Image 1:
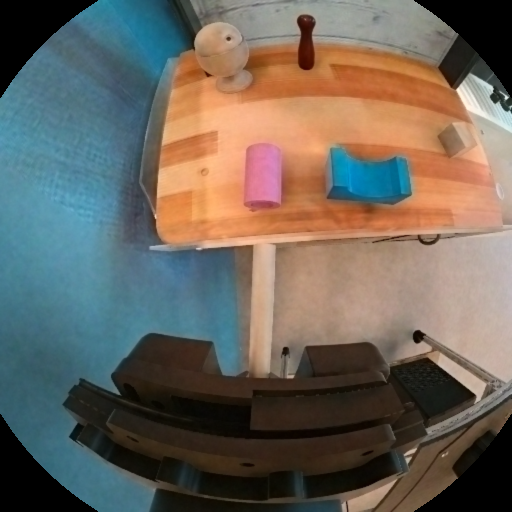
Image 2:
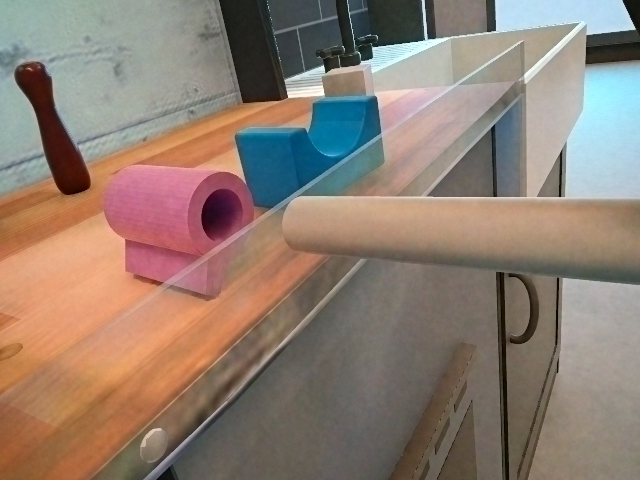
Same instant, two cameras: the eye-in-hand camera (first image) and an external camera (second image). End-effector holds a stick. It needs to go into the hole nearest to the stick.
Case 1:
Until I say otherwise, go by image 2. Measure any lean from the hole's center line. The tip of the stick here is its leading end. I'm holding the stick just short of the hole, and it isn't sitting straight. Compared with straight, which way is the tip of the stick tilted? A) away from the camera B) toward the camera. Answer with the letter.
A
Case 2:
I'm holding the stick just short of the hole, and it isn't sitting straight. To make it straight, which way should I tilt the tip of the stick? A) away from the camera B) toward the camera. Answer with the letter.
B
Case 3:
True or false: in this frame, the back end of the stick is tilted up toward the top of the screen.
True
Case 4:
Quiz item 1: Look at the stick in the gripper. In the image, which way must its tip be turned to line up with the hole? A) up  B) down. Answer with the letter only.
A
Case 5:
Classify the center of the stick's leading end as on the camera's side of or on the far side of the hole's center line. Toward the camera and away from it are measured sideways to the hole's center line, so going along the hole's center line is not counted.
far side
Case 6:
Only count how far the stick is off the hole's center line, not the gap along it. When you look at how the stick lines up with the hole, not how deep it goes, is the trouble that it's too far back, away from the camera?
Yes
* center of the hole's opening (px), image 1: [262, 205]
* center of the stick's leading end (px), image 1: [264, 244]
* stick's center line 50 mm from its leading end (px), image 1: [261, 318]
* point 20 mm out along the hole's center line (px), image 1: [261, 233]
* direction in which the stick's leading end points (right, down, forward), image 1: [0.04, -1.00, 0.08]
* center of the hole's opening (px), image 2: [222, 215]
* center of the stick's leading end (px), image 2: [300, 224]
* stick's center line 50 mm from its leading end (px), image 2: [483, 233]
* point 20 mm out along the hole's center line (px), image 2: [272, 223]
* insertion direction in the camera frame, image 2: [-0.79, -0.13, 0.60]
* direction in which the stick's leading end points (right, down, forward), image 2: [-0.78, -0.06, 0.63]
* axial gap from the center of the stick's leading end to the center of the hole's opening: 27.6 mm
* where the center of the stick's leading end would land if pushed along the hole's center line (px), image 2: [229, 214]
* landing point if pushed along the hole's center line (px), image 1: [265, 205]
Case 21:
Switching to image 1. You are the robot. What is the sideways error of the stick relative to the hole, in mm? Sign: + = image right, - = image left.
+2.6 mm
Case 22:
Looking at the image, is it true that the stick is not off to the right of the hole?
No
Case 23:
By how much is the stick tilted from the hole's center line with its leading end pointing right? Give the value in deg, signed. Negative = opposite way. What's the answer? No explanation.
0
